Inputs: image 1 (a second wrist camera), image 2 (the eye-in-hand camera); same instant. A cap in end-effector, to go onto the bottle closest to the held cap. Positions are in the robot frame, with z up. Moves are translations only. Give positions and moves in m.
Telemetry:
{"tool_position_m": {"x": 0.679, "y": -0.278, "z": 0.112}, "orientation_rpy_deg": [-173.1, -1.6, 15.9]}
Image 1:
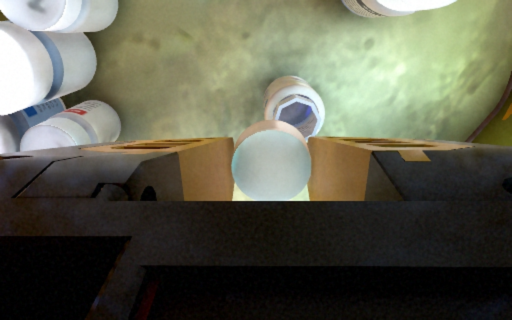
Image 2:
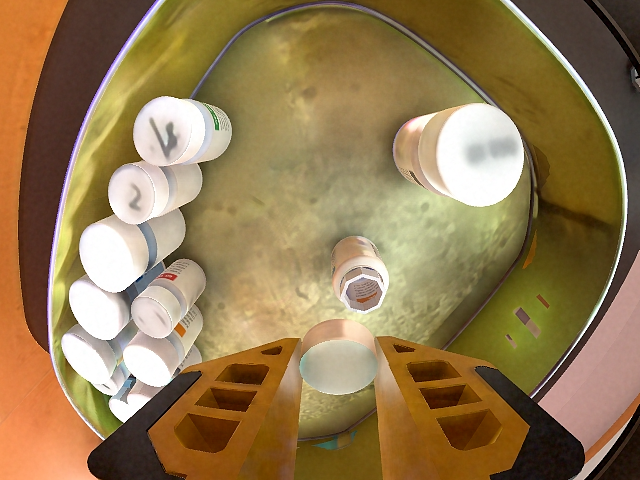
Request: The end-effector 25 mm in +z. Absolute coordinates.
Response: {"x": 0.679, "y": -0.278, "z": 0.137}
